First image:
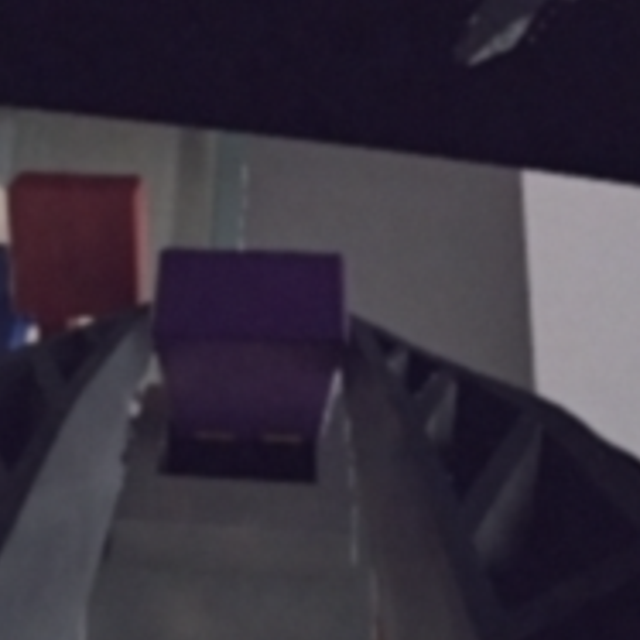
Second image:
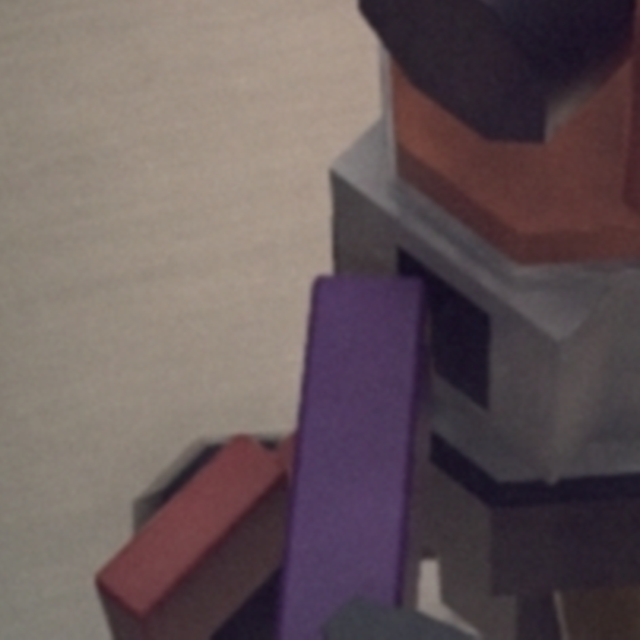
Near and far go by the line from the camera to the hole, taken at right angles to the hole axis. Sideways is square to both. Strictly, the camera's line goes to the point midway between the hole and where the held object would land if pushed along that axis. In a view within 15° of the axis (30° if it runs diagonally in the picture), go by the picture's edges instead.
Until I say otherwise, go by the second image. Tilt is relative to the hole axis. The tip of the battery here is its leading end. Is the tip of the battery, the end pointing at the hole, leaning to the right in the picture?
No

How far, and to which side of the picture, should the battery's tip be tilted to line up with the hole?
34.3° to the right

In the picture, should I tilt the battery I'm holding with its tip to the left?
No

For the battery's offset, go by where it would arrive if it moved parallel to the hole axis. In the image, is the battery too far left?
Yes

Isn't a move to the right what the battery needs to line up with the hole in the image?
Yes
